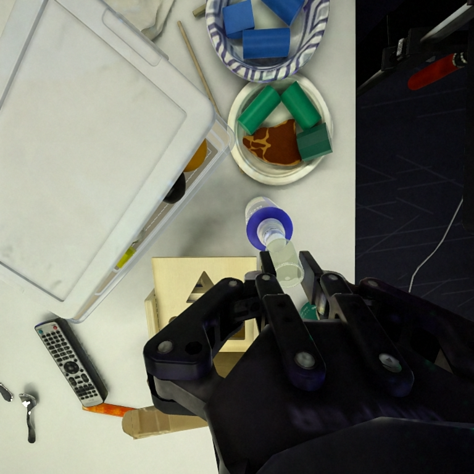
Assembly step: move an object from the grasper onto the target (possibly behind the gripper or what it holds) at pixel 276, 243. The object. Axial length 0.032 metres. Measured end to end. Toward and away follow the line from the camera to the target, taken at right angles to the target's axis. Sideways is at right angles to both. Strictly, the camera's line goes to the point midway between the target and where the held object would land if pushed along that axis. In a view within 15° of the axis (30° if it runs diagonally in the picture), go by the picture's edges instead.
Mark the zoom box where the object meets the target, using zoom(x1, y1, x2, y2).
zoom(230, 200, 330, 300)
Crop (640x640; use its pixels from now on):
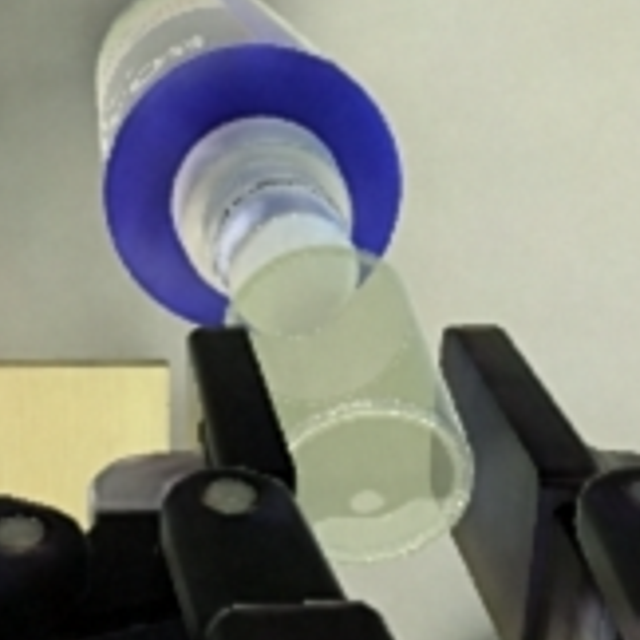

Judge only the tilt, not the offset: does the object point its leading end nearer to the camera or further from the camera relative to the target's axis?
Nearer

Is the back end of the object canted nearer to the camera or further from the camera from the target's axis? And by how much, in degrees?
12.4 deg further

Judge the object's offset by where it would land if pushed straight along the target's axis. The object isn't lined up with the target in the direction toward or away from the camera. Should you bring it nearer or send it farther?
Nearer

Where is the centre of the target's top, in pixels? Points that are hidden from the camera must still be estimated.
(294, 276)

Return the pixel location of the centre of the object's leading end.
(319, 327)

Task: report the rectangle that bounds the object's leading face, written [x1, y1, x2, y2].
[223, 243, 415, 405]

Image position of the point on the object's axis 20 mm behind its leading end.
(348, 421)

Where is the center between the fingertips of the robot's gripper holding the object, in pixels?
(340, 398)

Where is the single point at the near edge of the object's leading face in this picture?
(279, 254)

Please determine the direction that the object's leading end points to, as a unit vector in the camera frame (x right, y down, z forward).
[0.00, -0.48, 0.88]

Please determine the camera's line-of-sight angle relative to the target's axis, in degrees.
18.8

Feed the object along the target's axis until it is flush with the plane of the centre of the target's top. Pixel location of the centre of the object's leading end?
(300, 291)

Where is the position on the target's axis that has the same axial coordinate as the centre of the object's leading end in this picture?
(312, 312)
